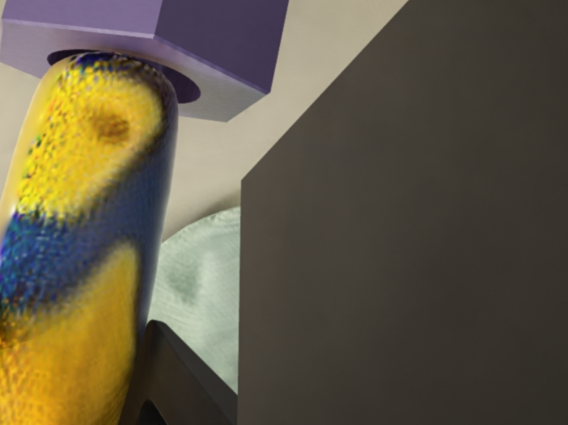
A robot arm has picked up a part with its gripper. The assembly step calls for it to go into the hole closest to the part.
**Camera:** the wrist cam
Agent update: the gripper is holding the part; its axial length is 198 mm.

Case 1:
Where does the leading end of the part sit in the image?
(117, 72)
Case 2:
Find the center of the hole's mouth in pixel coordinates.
(126, 77)
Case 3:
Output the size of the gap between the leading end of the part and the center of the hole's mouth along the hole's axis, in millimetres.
1.4
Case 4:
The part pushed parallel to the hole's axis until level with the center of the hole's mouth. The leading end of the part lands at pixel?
(118, 65)
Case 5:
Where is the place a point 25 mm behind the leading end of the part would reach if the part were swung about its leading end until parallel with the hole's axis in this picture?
(87, 193)
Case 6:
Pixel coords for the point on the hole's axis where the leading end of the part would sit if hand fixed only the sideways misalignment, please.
(124, 83)
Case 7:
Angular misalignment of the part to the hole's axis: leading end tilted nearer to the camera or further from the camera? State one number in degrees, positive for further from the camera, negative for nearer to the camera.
+11
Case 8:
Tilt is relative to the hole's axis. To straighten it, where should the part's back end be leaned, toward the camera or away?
It should be leaned away from the camera.
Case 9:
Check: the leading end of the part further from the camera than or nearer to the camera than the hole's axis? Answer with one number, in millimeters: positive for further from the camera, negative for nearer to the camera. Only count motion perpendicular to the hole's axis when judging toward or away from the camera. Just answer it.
-7.6
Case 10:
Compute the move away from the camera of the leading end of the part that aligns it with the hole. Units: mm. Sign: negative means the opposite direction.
+7.6
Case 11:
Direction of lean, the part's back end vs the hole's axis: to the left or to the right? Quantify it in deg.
1 deg right
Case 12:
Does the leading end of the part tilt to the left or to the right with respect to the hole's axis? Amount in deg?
1 deg left
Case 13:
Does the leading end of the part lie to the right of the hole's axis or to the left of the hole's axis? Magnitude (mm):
2.0 mm left
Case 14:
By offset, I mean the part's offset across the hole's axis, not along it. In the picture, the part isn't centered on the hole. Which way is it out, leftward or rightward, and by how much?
Leftward, 2.0 mm
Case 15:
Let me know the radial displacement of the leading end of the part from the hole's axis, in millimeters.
7.9
